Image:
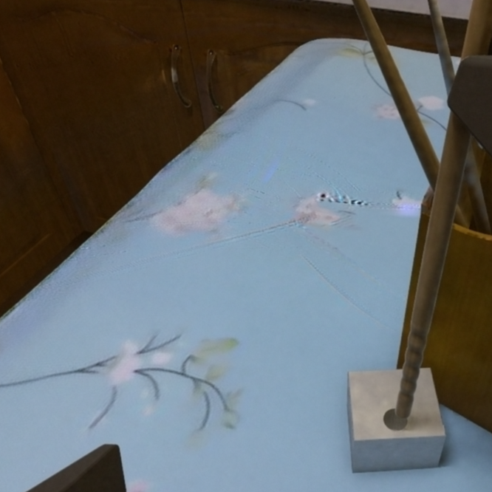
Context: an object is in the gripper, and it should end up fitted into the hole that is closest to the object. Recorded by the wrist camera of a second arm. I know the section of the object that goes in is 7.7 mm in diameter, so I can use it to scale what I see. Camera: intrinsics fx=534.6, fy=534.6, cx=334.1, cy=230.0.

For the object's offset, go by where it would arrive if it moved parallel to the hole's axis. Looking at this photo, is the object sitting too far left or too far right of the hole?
It's sitting too far right.
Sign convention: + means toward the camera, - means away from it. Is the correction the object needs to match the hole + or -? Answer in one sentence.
The correction is -.
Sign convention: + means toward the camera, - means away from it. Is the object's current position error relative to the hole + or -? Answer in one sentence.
The error is +.
